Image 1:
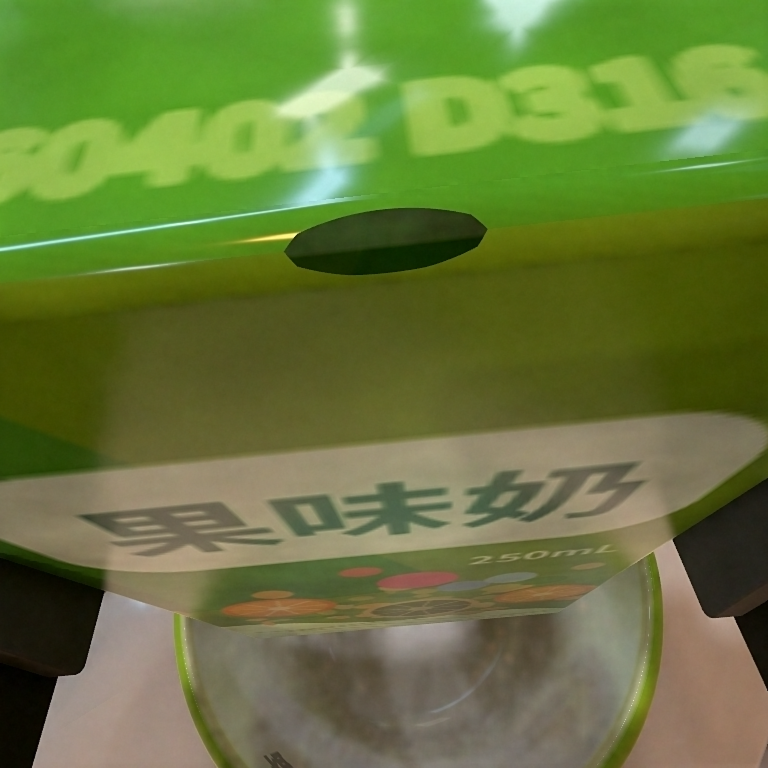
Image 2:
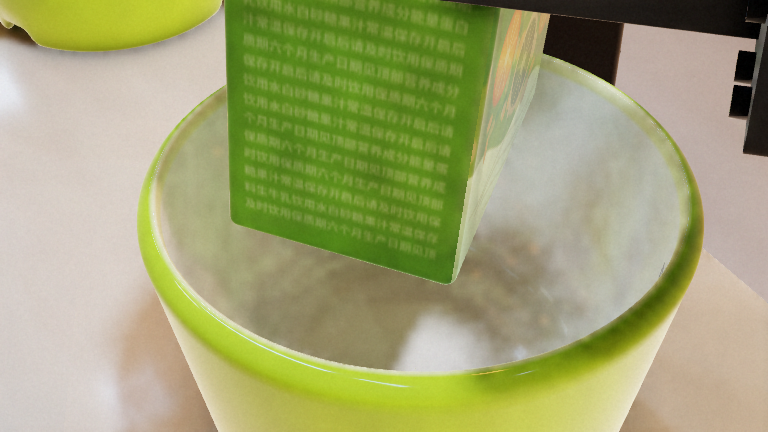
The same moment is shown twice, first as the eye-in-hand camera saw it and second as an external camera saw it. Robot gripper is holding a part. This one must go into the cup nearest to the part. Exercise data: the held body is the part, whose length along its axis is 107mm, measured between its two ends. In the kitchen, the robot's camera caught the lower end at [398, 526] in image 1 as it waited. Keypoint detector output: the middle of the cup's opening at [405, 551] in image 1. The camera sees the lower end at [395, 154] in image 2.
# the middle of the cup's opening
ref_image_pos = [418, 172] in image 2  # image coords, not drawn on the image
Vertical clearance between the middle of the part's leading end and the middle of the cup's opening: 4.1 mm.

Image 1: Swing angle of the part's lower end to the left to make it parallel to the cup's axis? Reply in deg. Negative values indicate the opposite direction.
-1
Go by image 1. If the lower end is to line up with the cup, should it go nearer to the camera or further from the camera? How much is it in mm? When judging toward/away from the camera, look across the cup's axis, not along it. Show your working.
Image 1: lower end at [398, 526], cup at [405, 551]
Image 2: lower end at [395, 154], cup at [418, 172]
Let g be the gap along the axis, d the offset away from image 1's camera, and s the offset to the right in image 1
s ≈ -0.2 mm
In image 1 it looks 5.6 mm out along the axis: 0.31 g + 0.95 d = 5.6
In image 2 it looks 3.5 mm out along the axis: 0.79 g + 0.08 d + 0.61 s = 3.5
Solving: g = 4.1 mm, d = 4.5 mm
So: Nearer, 4.5 mm
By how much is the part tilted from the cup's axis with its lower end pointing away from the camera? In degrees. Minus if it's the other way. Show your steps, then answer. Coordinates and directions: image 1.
If it were straight, the part would be seen about 21° from end-on
It's seen about 16° from end-on
Its back end leans 21 - 16 = 5° nearer to the camera, so its lower end points further from the camera
So: 5
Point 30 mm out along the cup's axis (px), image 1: [392, 499]
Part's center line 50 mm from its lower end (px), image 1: [379, 432]
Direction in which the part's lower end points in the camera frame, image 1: [0.08, 0.51, 0.86]
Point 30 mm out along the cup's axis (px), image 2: [419, 41]
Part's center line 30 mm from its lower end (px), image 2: [409, 20]
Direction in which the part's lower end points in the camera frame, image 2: [-0.08, 0.76, 0.65]
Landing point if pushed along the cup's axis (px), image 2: [395, 171]
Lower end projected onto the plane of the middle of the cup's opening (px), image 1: [399, 532]
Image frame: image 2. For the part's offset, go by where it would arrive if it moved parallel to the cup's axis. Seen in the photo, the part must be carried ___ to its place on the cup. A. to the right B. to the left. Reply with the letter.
A
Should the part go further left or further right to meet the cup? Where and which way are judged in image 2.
right
